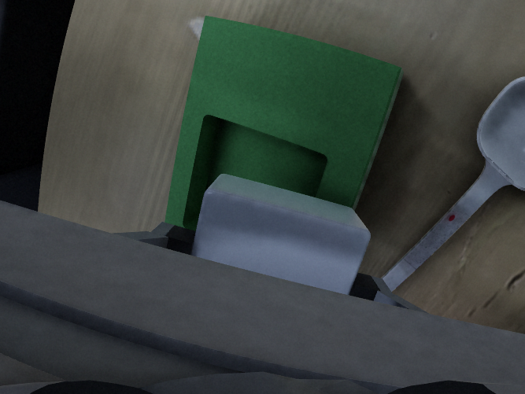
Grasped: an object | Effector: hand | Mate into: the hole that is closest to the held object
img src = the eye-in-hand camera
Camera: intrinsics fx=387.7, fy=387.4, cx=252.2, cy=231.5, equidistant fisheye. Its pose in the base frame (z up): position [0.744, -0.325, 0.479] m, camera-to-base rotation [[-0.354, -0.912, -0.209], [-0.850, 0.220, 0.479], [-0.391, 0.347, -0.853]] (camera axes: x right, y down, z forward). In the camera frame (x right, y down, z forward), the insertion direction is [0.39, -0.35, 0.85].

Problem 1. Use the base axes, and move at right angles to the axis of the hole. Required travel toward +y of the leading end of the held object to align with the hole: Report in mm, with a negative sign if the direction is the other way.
7

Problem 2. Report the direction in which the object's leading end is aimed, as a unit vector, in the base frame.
[0.07, 0.33, -0.94]

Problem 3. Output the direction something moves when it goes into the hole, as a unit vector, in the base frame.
[0.00, 0.00, -1.00]

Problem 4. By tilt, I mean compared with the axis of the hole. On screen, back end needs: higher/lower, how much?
Lower, 4°

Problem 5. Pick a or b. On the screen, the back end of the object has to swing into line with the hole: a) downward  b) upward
a

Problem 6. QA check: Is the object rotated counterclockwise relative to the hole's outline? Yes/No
Yes

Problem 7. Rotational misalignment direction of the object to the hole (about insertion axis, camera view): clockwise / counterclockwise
counterclockwise

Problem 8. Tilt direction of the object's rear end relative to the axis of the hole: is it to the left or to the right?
right

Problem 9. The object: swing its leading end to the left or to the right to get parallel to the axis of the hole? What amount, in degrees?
19° right

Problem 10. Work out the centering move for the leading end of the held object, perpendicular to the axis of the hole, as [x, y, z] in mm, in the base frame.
[24.3, 7.2, 0.0]

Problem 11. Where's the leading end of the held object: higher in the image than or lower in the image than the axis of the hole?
lower

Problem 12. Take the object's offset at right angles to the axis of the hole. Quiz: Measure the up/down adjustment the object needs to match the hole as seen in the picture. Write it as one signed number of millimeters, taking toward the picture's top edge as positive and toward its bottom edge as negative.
+20 mm

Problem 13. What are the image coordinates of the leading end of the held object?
x=270, y=254

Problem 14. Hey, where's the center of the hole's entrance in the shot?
x=247, y=194

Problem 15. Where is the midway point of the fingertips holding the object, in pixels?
x=268, y=268

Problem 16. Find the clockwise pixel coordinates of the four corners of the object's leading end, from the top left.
x=219, y=171, x=355, y=208, x=313, y=325, x=191, y=295

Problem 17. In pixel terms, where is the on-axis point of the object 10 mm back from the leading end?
x=269, y=264

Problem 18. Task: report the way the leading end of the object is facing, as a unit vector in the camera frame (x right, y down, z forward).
[0.06, -0.32, 0.95]

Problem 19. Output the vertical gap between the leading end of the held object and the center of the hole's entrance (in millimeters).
13

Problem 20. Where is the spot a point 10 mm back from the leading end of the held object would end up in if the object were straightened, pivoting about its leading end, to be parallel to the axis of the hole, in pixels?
x=260, y=264

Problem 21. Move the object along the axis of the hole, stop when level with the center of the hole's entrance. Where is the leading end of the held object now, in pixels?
x=280, y=242
